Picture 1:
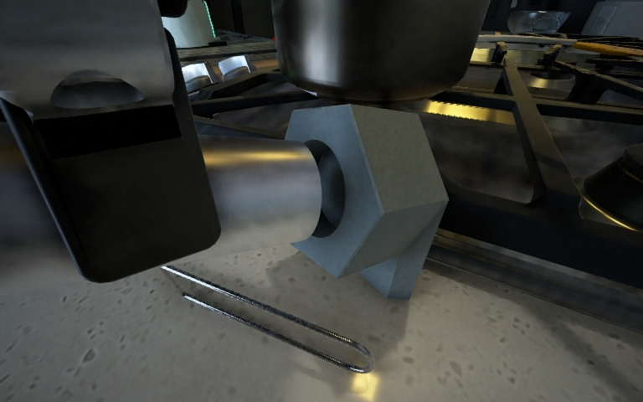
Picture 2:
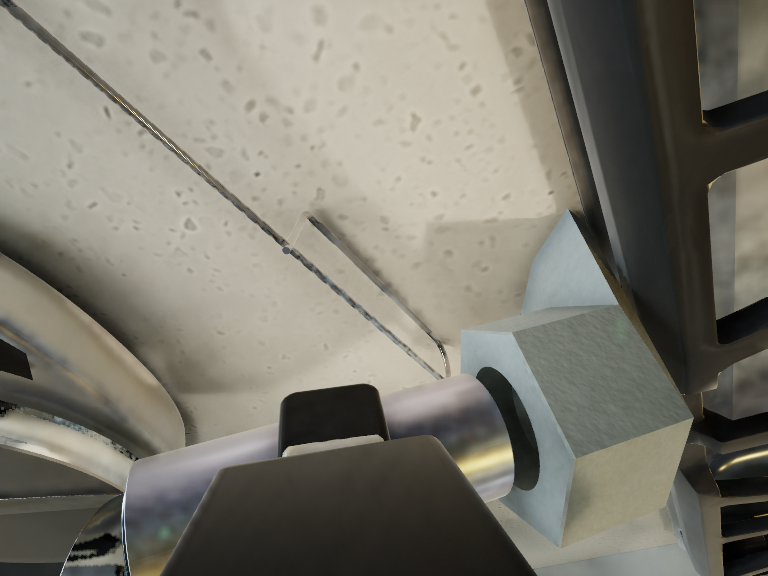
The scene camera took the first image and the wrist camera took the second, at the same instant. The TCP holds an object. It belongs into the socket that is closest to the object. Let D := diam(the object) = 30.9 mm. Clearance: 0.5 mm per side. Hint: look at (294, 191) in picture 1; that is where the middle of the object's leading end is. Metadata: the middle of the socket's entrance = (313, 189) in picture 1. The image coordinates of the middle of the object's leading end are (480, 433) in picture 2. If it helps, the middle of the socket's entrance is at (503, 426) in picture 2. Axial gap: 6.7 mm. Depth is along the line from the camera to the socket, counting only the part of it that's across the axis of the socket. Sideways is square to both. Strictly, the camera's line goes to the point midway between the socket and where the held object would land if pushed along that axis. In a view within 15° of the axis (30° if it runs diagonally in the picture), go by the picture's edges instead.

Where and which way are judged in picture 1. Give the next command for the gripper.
Swing the object's rear end 2 degrees toward the bottom of the picture, pivoting on its leading end. Then slide it straight in.
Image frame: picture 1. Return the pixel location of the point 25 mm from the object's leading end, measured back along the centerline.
(208, 196)
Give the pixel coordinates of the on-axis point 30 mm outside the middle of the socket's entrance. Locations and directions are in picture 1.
(217, 199)
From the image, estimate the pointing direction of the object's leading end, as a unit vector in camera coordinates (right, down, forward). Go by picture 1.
[0.83, -0.08, 0.55]
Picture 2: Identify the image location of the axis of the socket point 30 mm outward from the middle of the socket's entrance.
(394, 461)
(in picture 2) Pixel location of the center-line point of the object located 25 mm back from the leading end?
(388, 461)
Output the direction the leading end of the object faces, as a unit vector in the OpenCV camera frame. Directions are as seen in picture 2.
[0.94, -0.18, 0.29]
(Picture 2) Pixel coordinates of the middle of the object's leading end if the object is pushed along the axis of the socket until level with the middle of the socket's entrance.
(503, 425)
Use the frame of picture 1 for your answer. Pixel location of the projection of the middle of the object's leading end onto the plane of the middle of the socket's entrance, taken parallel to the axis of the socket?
(312, 189)
